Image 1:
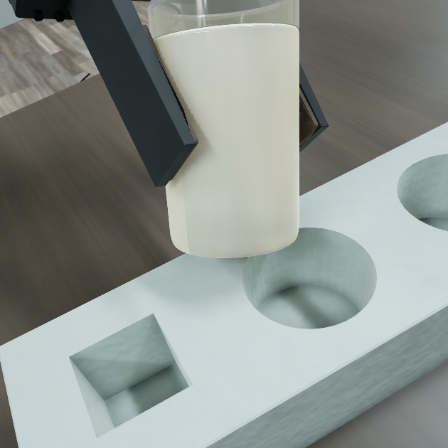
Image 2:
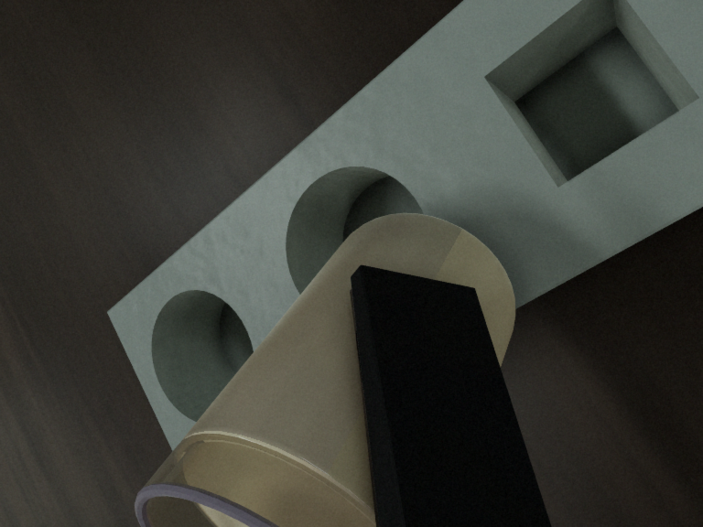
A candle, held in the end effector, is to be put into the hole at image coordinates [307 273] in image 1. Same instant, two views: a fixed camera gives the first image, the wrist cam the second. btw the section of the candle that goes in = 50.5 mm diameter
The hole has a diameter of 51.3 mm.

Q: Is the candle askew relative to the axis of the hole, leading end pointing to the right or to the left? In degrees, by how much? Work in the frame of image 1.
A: left, 4°
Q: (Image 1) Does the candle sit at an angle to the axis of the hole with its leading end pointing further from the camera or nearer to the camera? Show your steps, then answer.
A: If it were straight, the candle would be seen about 45° from end-on
It's seen about 74° from end-on
Its tail end leans 74 - 45 = 29° further from the camera, so its leading end points nearer to the camera
=> nearer
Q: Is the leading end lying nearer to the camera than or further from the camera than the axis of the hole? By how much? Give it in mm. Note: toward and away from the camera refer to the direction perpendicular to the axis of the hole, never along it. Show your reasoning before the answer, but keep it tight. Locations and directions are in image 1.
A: Image 1: leading end at (234, 239), hole at (307, 273)
Image 2: leading end at (424, 289), hole at (353, 249)
Let g be the gap along the axis, d the offset away from image 1's camera, and s the offset to the right in image 1
s ≈ -27.0 mm
In image 1 it looks 14.1 mm out along the axis: 0.64 g + 0.77 d + 0.09 s = 14.1
In image 2 it looks 13.4 mm across the axis (down is positive): 1.0 d - 0.06 s = 13.4
Solving: g = 11.7 mm, d = 11.8 mm
=> further, 11.8 mm
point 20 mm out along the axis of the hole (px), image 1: (306, 238)
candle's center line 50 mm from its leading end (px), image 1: (227, 106)
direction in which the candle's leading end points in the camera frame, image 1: [0.08, 0.94, 0.34]
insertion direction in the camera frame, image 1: [0.18, 0.64, 0.75]
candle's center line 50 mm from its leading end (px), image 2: (344, 432)
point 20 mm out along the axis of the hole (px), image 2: (320, 253)
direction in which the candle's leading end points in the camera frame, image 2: [0.43, -0.57, 0.70]
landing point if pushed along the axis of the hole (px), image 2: (438, 284)
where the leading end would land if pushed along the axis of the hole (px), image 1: (238, 258)
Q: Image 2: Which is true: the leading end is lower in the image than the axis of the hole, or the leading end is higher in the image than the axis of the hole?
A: lower
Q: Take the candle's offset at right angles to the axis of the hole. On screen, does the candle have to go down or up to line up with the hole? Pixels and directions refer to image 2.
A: Up
